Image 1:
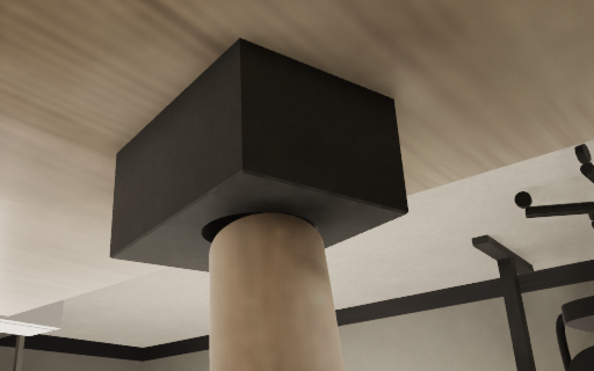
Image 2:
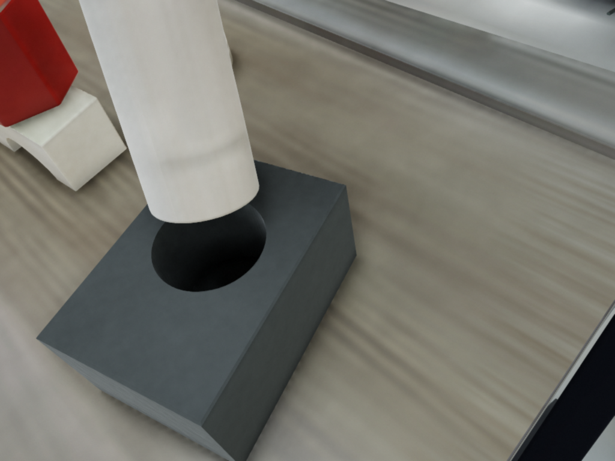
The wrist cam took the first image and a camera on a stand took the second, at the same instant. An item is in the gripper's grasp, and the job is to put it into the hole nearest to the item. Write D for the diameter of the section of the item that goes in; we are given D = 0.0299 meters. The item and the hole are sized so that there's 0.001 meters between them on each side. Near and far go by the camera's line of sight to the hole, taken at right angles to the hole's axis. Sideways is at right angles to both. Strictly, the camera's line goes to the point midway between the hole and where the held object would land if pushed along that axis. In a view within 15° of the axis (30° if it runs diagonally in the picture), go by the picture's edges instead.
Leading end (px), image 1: [266, 250]
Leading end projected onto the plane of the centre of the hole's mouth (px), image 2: [214, 216]
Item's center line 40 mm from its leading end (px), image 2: [163, 44]
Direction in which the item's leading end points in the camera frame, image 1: [-0.11, -0.69, 0.72]
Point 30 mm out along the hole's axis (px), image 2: [168, 163]
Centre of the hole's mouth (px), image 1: [259, 232]
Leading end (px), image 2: [205, 198]
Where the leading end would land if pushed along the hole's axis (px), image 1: [265, 221]
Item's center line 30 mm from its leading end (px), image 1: [276, 351]
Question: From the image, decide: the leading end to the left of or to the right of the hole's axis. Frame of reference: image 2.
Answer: Right
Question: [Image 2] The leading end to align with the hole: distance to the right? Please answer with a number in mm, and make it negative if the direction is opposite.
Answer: -4.4
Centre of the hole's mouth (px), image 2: [208, 241]
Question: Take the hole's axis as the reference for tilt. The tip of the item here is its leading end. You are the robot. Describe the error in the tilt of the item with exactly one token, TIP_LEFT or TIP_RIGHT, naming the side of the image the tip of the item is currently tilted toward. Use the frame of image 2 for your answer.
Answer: TIP_LEFT
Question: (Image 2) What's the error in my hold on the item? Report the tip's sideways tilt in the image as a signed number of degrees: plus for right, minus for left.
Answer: -10°
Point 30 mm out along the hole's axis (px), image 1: [263, 342]
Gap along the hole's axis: 7.9 mm
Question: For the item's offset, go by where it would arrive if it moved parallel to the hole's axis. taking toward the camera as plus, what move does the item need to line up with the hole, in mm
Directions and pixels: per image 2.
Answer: +7.4 mm
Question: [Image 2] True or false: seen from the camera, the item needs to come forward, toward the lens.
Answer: True
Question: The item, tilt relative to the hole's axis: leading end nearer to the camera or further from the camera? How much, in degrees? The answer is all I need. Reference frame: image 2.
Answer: Nearer, 21 degrees
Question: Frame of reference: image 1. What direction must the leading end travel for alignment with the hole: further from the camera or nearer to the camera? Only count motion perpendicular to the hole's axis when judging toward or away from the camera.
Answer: Further
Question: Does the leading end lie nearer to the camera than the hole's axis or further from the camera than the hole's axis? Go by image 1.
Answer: Nearer
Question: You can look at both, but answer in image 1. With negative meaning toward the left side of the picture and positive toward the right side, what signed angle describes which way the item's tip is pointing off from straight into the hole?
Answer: -3°
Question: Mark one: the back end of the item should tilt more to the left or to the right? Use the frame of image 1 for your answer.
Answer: left
